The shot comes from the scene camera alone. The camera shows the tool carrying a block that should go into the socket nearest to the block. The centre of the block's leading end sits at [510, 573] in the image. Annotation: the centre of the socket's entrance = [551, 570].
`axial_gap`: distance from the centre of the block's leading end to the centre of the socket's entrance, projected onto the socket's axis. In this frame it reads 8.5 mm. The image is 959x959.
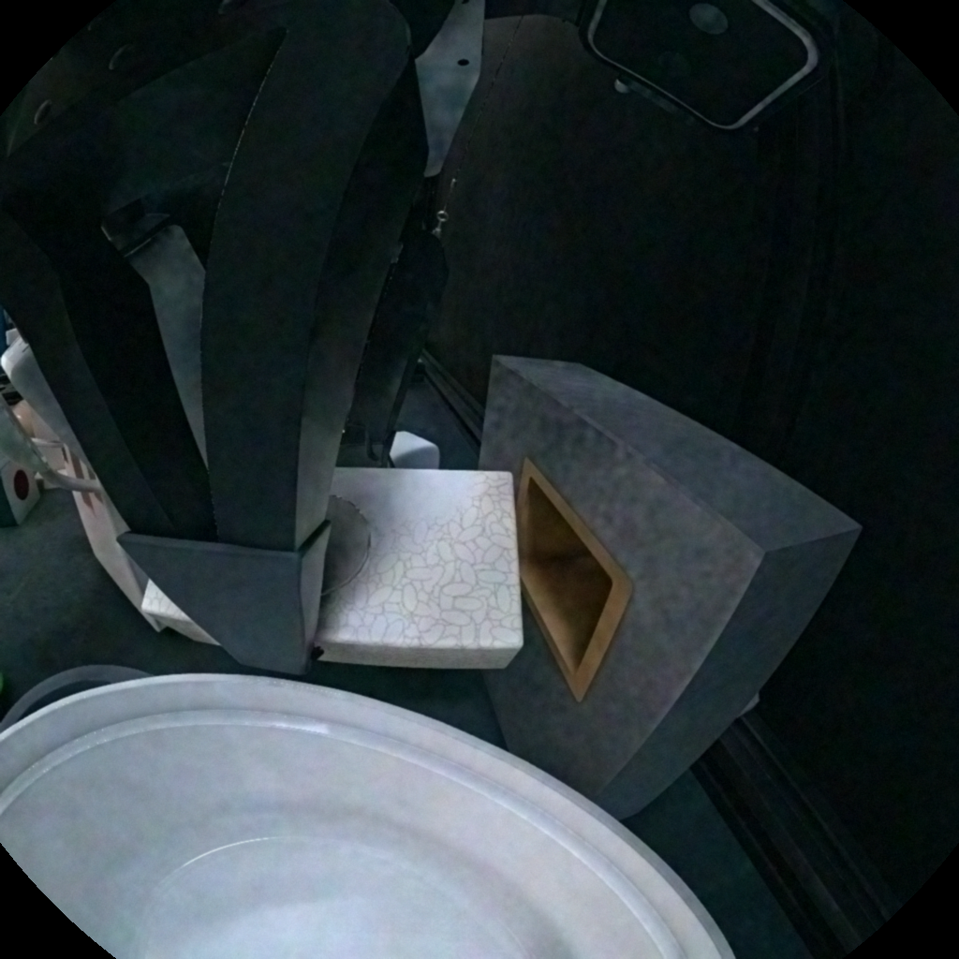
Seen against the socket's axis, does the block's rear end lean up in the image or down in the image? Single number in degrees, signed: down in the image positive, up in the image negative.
-5.0
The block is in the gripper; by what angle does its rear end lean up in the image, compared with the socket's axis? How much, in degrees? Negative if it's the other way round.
5.0
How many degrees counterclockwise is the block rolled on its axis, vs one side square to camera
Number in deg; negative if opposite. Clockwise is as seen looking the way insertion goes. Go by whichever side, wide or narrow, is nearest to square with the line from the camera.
22.2
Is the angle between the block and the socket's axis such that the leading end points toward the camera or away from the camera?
Toward
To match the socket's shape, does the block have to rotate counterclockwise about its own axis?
Yes
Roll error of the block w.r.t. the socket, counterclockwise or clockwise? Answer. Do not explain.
Clockwise
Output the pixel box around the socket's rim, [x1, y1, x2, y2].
[513, 475, 614, 678]
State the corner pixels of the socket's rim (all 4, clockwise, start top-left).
[530, 475], [614, 582], [574, 678], [513, 562]
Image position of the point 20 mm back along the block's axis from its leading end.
[404, 571]
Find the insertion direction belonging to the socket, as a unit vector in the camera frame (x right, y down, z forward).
[0.96, -0.01, 0.28]
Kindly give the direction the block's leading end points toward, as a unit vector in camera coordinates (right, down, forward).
[1.00, 0.03, 0.06]
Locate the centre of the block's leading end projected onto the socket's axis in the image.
[510, 574]
